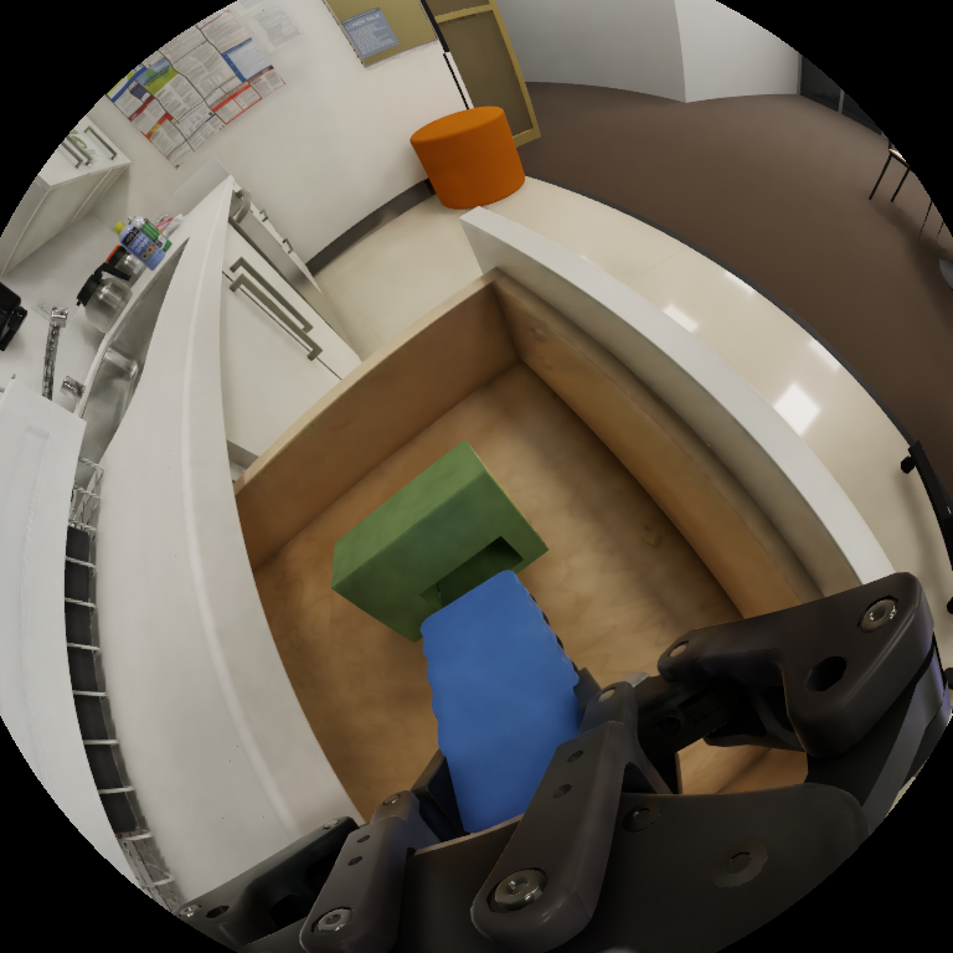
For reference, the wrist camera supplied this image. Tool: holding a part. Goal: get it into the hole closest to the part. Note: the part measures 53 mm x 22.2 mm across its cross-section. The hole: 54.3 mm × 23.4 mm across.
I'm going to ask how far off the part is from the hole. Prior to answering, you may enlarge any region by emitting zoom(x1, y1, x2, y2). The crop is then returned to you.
zoom(210, 450, 670, 910)
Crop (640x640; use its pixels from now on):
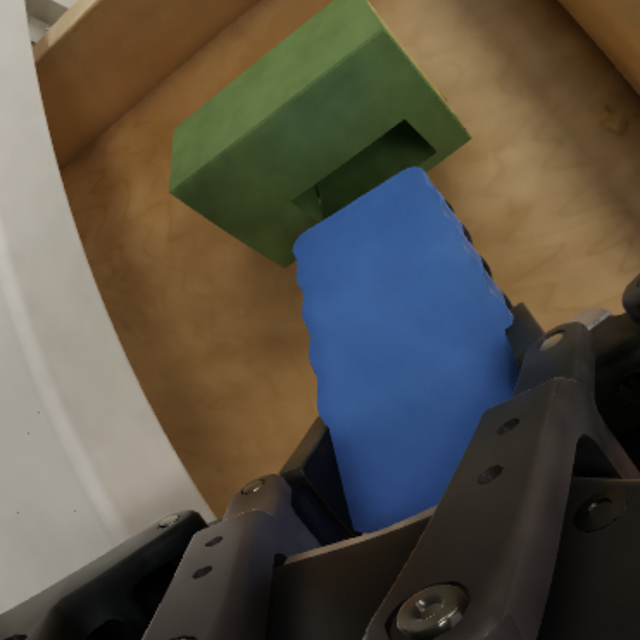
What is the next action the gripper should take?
Tilt the part's back end 10° farther from the camera, pivoting on its leading end. Turn it 6° counterclockwise, as seen from its back end. Shift the part 4 mm right. Then push it straight in.
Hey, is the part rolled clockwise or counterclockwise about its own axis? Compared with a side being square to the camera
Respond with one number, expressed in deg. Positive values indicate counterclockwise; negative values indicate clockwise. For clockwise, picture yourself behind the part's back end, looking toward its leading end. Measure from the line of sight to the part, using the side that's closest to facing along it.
17
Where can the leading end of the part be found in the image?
(370,219)
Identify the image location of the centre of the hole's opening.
(364,177)
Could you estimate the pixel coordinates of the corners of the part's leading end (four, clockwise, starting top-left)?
(296,234), (412,162), (441,203), (332,269)
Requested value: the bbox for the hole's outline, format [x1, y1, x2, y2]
[290, 117, 437, 229]
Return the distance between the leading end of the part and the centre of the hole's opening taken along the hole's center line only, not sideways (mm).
21
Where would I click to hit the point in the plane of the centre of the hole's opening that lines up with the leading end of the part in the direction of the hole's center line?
(355,180)
